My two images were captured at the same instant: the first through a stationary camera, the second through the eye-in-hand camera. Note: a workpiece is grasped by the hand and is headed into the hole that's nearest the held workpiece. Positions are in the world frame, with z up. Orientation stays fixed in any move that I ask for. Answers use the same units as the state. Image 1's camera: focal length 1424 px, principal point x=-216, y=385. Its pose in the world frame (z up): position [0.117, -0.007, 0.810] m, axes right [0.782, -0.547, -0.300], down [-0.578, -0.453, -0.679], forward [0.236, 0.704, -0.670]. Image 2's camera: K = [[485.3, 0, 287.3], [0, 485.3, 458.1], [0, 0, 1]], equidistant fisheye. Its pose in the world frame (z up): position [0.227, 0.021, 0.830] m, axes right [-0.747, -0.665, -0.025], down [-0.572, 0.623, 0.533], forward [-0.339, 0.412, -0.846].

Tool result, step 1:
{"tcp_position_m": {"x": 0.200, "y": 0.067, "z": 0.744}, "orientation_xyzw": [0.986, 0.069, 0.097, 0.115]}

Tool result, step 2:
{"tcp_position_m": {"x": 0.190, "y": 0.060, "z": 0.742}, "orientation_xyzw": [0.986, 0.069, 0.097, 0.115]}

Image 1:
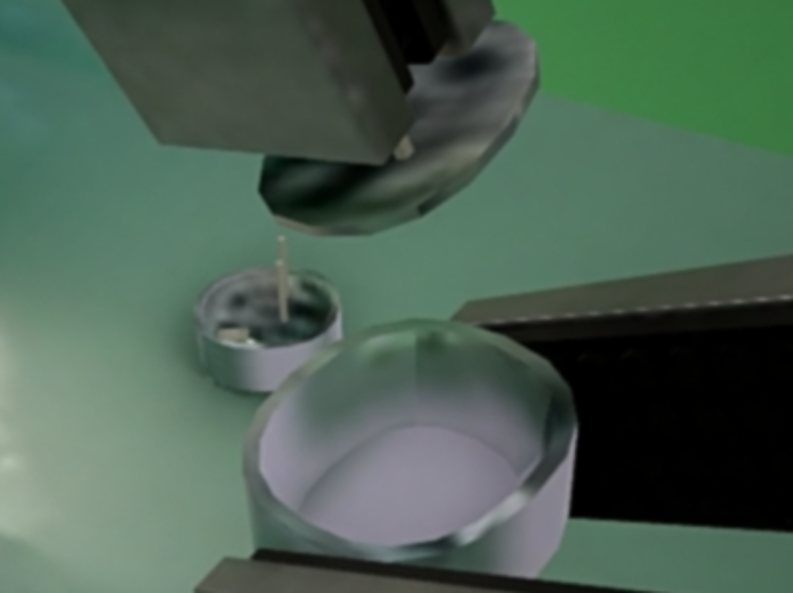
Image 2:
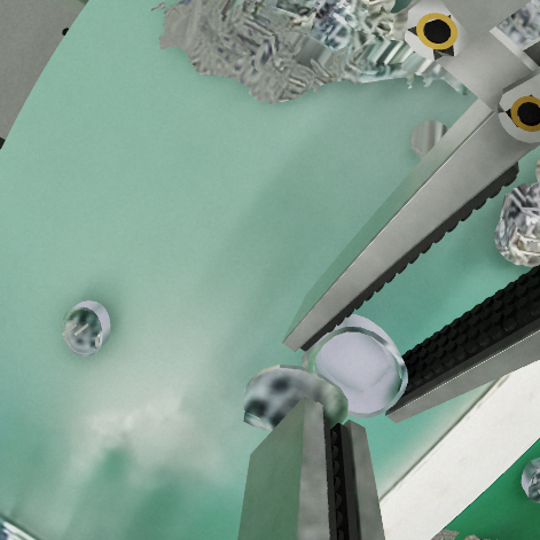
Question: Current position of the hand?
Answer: {"x": 0.190, "y": 0.060, "z": 0.742}
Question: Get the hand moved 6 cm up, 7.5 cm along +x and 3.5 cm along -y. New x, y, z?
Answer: {"x": 0.265, "y": 0.025, "z": 0.802}
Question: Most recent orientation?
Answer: [0.986, 0.069, 0.097, 0.115]
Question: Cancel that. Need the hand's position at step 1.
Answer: {"x": 0.200, "y": 0.067, "z": 0.744}
